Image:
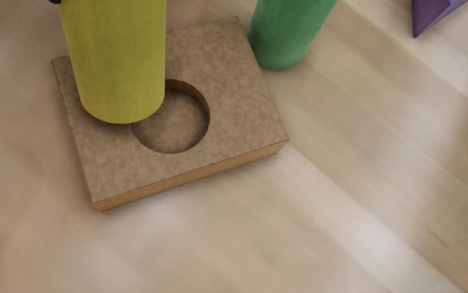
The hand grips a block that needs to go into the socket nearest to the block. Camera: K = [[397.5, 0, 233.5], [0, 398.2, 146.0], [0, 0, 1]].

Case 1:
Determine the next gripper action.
Tilt the block's back end 3.4° left and 18.3° towards the camera, pivoting on its leading end. Shift the block 20.3 mm right and 10.5 mm towards the camera. Then push it straight in.
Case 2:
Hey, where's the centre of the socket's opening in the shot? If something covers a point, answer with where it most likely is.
(169, 115)
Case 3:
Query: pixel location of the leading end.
(123, 93)
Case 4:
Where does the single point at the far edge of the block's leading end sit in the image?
(119, 65)
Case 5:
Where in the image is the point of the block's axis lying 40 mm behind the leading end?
(115, 21)
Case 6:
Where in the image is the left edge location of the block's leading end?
(80, 96)
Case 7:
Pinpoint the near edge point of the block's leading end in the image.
(127, 124)
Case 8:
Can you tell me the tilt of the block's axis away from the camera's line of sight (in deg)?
43.4°
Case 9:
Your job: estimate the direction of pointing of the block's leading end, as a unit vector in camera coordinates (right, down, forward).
[-0.14, 0.58, 0.80]
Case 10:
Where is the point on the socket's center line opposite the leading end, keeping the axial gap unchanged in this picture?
(169, 108)
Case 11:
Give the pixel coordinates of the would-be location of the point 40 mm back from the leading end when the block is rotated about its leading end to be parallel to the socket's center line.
(111, 48)
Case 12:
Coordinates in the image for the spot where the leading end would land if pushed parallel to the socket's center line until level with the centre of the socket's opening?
(125, 100)
